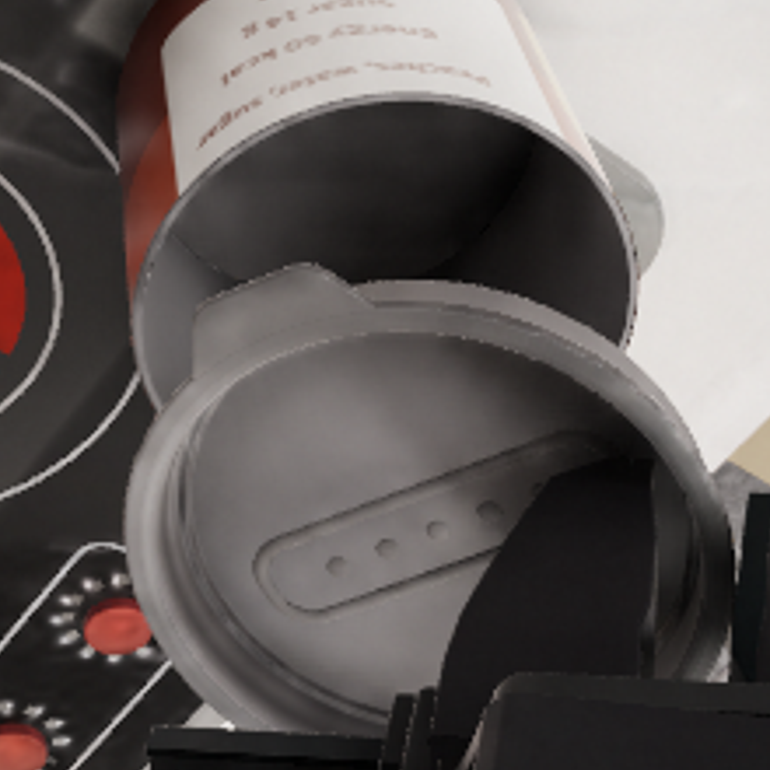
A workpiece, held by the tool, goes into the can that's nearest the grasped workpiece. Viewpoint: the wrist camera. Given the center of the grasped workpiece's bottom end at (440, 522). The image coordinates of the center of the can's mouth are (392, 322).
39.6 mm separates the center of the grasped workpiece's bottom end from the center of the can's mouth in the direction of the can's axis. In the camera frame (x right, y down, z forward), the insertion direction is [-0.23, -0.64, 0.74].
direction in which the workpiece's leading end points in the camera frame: [0.09, -0.56, 0.82]
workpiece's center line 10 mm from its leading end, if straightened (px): (456, 583)

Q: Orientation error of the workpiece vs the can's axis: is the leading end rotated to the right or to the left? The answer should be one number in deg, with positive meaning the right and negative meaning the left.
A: 17

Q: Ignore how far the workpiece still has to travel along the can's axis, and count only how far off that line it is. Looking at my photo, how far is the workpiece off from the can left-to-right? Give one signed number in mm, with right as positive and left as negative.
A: -0.8 mm

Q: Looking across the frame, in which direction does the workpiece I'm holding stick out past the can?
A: To the left.
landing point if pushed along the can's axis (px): (385, 320)
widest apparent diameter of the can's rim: 492 px
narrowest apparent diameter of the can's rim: 400 px

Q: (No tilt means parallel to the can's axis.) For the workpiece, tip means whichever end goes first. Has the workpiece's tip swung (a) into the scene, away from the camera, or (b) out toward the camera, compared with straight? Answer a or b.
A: a
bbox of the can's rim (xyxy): [140, 100, 628, 510]
